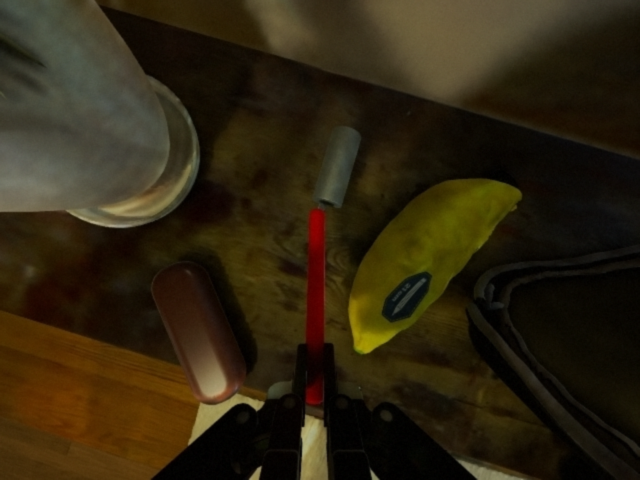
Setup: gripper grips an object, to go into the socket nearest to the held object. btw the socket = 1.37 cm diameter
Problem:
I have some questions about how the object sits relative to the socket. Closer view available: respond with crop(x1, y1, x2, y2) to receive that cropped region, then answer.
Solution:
crop(260, 180, 360, 280)
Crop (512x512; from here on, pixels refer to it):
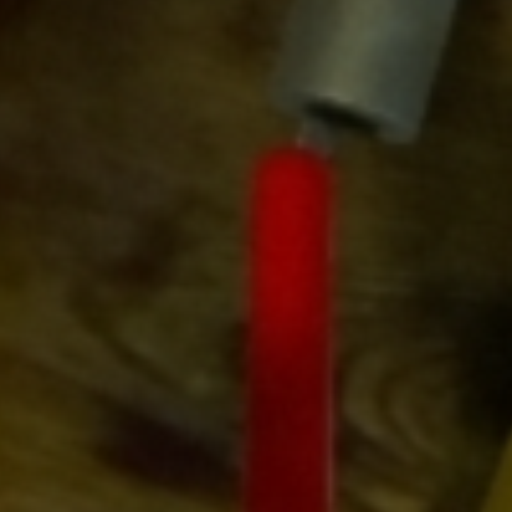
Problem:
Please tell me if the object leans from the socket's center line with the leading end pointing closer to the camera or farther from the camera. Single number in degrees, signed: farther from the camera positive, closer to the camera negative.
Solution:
18
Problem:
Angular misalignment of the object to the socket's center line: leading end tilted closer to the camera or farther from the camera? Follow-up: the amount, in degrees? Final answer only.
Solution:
18° farther
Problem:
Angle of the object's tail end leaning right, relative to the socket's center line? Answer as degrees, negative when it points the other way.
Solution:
14
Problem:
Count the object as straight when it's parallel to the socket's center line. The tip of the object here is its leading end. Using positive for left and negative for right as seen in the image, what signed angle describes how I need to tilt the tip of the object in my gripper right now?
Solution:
-14°
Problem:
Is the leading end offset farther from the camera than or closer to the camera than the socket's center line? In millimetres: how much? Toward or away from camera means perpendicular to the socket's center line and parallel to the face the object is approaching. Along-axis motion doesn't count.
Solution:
Unclear from this view: probably between 21.0 mm closer and 4.0 mm closer. A closer look or another angle would help.
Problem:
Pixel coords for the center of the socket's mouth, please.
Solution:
(341, 118)
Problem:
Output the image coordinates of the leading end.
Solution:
(293, 159)
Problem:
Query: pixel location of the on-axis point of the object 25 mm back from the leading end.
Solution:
(290, 312)
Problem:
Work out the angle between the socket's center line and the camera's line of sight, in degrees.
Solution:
78
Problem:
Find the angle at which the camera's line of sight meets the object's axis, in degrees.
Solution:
63
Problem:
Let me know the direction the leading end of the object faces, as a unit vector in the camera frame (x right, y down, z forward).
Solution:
[0.01, -0.94, 0.33]
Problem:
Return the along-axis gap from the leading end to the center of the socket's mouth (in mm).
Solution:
10.0
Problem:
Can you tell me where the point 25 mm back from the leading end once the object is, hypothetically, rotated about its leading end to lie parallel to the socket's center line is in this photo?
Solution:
(247, 315)
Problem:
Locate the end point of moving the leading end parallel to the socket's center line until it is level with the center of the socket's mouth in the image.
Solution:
(311, 97)
